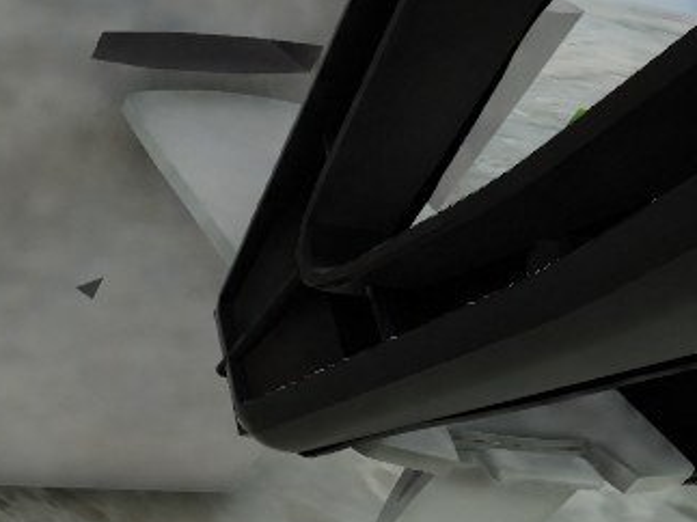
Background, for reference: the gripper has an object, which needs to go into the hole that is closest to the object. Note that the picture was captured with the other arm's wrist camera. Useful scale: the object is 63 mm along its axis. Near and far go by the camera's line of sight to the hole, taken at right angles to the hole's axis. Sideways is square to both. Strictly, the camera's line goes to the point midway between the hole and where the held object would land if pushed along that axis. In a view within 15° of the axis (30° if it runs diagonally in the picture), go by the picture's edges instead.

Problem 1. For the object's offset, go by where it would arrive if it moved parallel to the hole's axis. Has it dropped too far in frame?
Yes
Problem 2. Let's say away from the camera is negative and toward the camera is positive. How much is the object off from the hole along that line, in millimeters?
-4.7 mm
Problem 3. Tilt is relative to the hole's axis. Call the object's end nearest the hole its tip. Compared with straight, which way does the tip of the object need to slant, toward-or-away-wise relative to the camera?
Toward the camera
